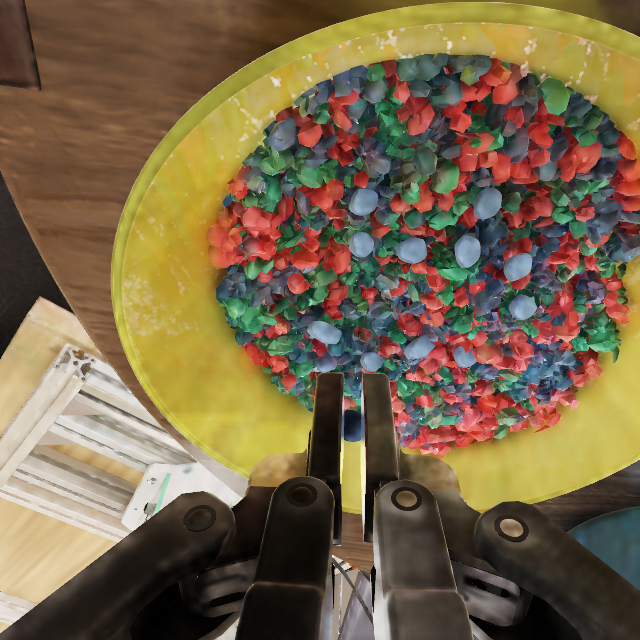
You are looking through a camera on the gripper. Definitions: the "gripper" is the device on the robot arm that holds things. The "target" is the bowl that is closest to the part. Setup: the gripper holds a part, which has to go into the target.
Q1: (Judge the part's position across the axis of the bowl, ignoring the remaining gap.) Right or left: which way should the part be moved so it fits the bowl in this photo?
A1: right
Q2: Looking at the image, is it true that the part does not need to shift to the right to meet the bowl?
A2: No
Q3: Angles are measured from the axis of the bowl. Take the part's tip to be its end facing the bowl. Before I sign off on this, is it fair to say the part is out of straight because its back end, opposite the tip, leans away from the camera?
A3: No
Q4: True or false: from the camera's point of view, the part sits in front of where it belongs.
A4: False
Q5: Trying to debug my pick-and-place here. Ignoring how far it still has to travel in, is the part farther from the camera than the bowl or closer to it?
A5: Farther
